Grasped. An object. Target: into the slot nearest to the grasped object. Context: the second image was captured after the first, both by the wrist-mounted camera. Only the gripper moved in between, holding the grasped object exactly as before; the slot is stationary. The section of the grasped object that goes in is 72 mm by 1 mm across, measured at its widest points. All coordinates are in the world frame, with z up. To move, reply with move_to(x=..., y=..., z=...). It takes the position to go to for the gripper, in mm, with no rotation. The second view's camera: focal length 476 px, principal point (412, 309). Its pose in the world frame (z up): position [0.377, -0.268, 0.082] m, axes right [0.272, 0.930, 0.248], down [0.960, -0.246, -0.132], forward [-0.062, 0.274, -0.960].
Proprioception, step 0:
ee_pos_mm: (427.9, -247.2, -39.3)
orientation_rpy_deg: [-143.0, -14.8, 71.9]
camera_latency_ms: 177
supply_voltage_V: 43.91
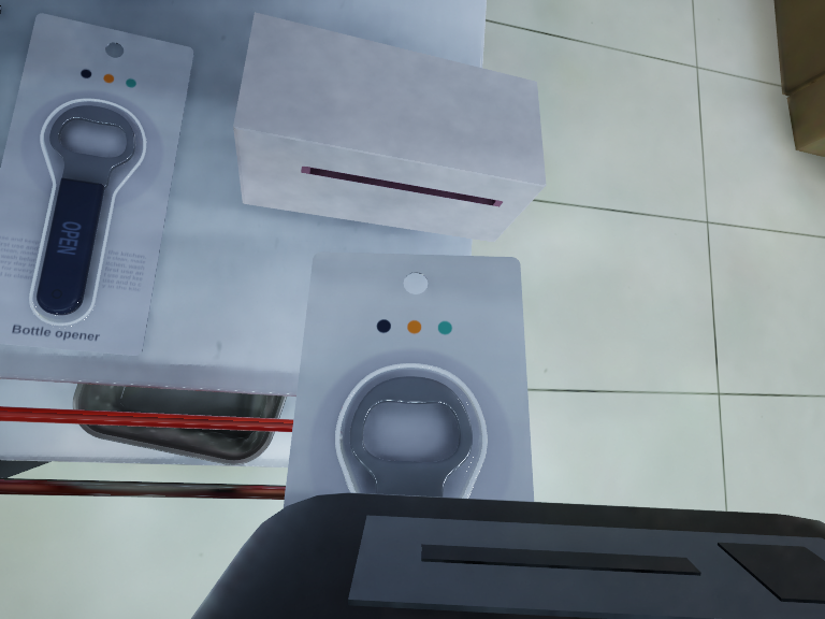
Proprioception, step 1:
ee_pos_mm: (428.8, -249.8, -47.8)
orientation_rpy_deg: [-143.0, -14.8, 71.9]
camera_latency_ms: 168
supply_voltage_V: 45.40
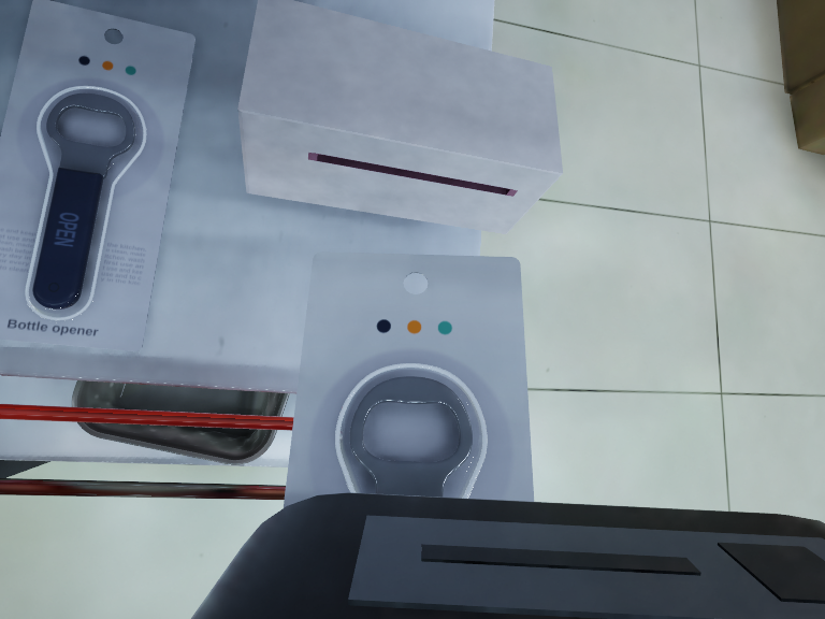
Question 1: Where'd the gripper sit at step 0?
(427.9, -247.2, -39.3)
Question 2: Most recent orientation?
[-143.0, -14.8, 71.9]
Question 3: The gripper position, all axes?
(428.8, -249.8, -47.8)
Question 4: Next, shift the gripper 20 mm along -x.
move_to(x=408.8, y=-249.8, z=-47.8)
